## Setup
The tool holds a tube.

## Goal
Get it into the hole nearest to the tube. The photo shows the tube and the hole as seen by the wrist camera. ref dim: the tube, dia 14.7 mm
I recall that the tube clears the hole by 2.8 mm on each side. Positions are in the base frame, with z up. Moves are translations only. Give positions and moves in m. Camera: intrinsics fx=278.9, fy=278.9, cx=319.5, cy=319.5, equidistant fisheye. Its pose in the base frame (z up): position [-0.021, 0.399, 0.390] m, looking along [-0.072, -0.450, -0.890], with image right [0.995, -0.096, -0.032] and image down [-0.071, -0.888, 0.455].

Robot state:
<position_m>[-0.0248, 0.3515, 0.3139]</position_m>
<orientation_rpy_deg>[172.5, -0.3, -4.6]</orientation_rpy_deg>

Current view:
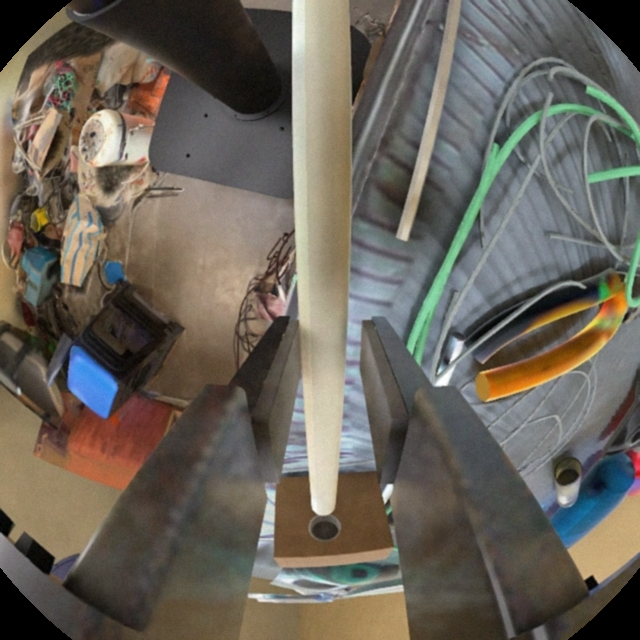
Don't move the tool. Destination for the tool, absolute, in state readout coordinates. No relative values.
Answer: [-0.0248, 0.3515, 0.3139]

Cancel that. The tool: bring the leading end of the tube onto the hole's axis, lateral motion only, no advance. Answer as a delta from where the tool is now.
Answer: [0.0006, 0.0000, 0.0058]
